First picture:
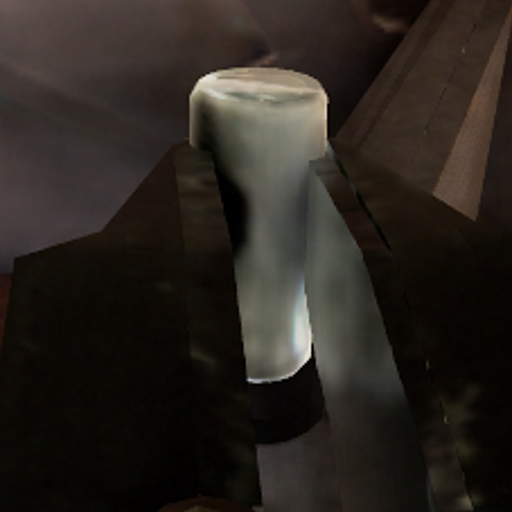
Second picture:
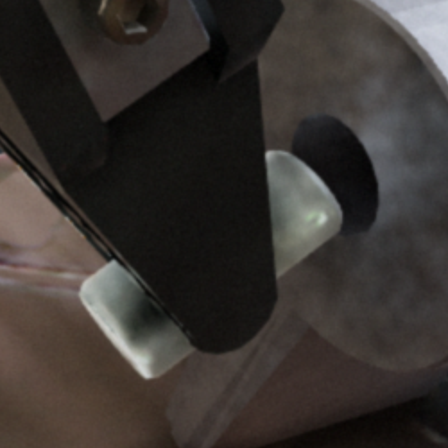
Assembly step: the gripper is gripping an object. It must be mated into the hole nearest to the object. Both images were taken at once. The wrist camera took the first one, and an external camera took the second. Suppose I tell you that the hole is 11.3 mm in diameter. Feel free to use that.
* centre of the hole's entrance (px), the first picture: (259,383)
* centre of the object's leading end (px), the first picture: (253,360)
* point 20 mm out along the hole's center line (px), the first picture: (267,215)
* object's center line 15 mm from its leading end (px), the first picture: (256,178)
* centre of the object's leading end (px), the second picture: (310,185)
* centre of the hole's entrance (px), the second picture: (333,174)
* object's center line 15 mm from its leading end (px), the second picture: (177,286)
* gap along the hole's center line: 2.9 mm
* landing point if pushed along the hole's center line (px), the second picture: (337,178)
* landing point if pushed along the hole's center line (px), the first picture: (252,382)

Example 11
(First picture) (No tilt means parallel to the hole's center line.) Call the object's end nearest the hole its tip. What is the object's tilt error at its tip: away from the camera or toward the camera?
The tip is off by 27° toward the camera.

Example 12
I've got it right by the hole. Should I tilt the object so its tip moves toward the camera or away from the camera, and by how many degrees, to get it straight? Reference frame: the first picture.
Tip away from the camera, 27°

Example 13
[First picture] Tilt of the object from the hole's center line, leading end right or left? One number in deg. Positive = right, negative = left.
1
